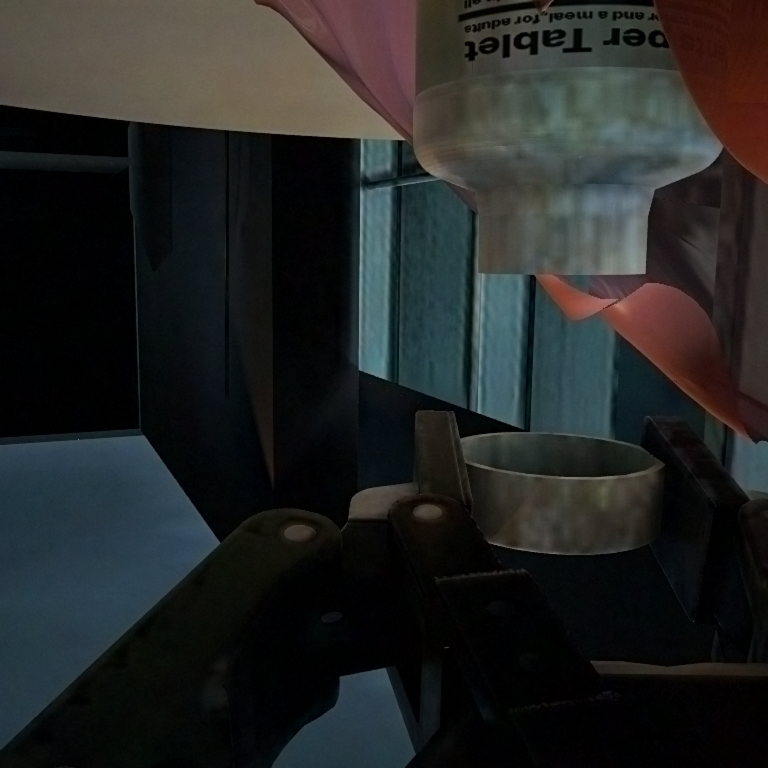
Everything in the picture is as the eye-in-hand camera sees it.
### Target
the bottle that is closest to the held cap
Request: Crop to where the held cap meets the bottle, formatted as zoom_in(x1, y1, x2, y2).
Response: zoom_in(340, 230, 730, 620)
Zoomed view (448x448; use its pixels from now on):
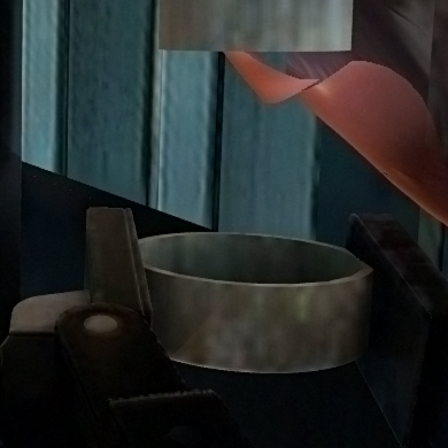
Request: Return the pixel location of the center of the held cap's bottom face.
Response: (245, 256)
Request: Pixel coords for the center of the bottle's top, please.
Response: (253, 49)
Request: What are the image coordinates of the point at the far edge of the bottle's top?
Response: (253, 47)
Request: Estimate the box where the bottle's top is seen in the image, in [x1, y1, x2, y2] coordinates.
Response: [159, 47, 350, 51]
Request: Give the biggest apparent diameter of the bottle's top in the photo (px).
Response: 190 px
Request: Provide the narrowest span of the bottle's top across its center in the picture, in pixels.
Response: 4 px
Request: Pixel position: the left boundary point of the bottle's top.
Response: (158, 49)
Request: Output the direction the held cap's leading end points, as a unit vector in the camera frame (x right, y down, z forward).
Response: [0.02, -0.99, -0.14]
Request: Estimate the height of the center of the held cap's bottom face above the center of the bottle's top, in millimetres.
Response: 32.5 mm
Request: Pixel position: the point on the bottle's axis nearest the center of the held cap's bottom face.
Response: (247, 243)
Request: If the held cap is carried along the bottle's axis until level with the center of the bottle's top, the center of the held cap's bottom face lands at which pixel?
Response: (251, 50)
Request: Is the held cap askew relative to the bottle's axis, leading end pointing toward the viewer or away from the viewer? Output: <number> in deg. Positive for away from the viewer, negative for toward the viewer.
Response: 1
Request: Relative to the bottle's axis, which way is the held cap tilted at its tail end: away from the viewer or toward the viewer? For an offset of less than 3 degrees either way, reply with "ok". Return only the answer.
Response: ok
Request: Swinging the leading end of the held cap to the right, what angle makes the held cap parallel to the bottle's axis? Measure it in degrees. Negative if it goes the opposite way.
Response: -1
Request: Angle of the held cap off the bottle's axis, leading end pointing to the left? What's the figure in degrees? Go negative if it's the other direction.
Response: -1
